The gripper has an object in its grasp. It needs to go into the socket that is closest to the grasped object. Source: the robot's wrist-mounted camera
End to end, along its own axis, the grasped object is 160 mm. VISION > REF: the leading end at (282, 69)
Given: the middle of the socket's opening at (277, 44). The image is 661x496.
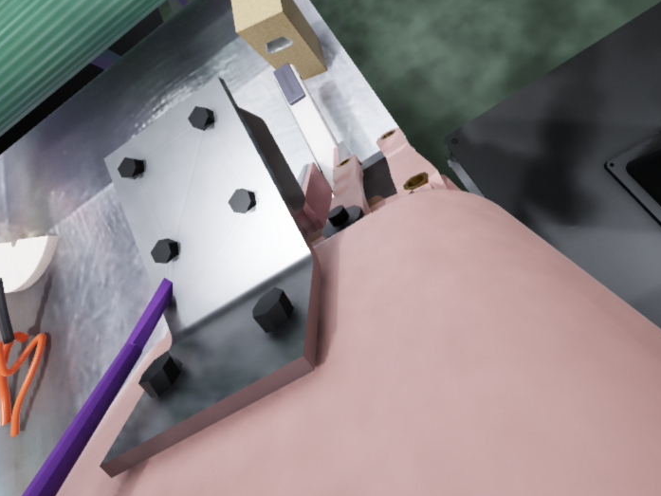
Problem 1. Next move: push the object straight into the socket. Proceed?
Not yet. Tilt the object's back end 13 deg left and 4 deg away from the camera, pivoting on its leading end. Move the object 3.0 mm away from the camera. Then guide it straight in.
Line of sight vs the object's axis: 54 deg
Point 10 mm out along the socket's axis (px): (280, 56)
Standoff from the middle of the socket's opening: 22.9 mm
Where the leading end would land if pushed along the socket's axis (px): (276, 42)
